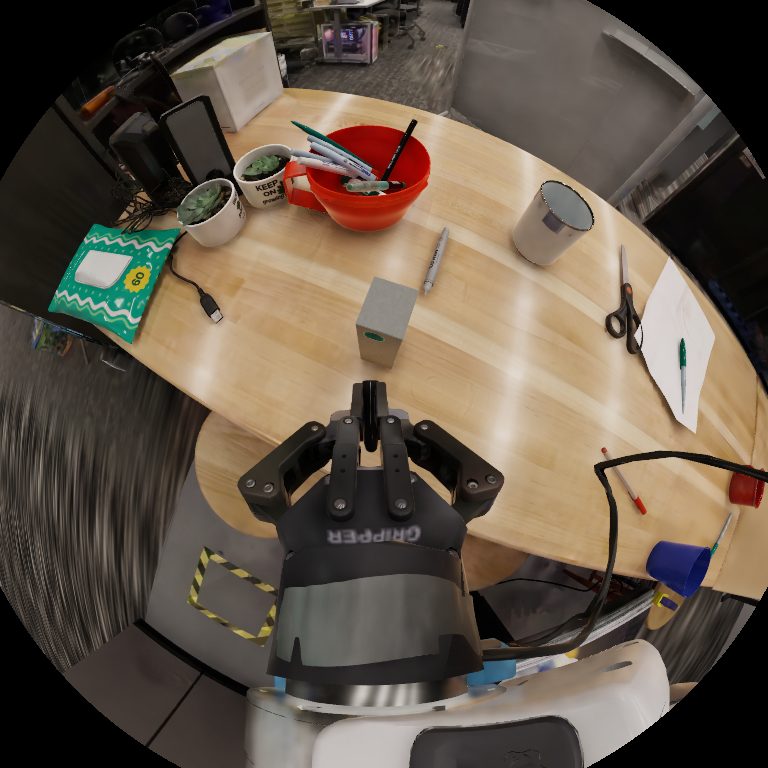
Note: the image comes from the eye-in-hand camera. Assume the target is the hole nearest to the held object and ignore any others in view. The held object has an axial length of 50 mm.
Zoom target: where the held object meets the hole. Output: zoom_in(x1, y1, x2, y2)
zoom_in(290, 310, 450, 470)
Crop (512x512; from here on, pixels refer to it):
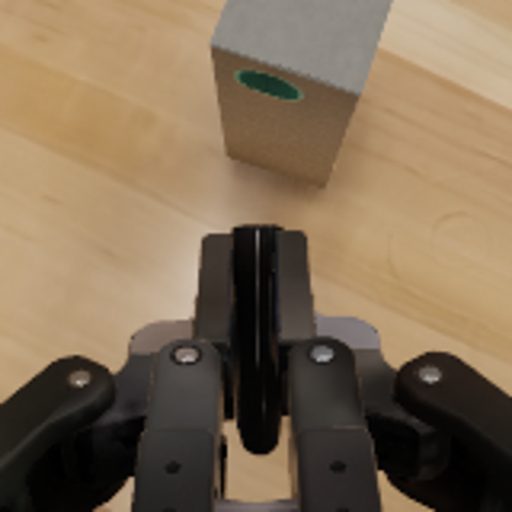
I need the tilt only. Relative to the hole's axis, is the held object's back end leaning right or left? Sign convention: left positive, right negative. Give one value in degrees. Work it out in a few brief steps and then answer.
Leading end at (256, 227)
50 mm back along its center line: (260, 453)
If it were straight, that would be at (182, 441)
The difference has a component of 77.2 px right
At about 4.56 px/mm, that's 77.2 / 4.56 = 16.9 mm
Its back end leans asin(16.9 / 50) = 20° that way, so its leading end points left
Final answer: -20
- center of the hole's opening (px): (267, 85)
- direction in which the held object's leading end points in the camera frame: [-0.02, -0.99, 0.10]
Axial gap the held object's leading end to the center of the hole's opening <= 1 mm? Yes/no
no
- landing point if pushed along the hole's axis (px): (302, 98)
